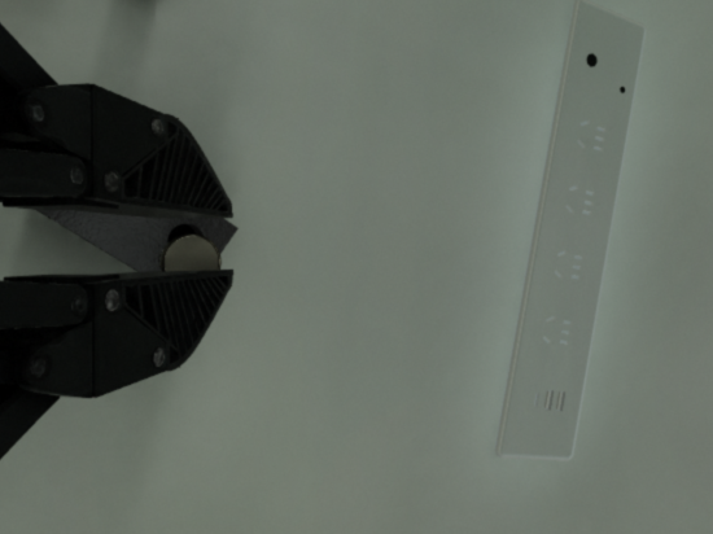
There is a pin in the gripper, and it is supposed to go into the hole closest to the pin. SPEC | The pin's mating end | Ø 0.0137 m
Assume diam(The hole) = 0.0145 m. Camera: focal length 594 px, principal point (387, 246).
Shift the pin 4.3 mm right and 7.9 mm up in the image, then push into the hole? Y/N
No. Swing the pin's back end 3° down in the image, pivoting on its leading end. Then make that move, and slide it straight in.
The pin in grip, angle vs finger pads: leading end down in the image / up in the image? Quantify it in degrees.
0°
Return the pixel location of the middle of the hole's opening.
(186, 241)
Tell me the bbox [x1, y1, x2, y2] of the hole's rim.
[167, 223, 204, 258]
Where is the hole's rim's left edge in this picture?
(167, 241)
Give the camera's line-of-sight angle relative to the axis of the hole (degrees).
4
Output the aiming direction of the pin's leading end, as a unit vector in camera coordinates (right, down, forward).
[-0.40, 0.02, 0.91]
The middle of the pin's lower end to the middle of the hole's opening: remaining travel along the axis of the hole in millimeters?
Can't tell exactly from nearly end-on: roughly 0 to 26 mm. A side view would settle it.
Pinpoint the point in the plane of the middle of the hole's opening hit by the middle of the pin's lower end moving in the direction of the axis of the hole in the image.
(175, 260)
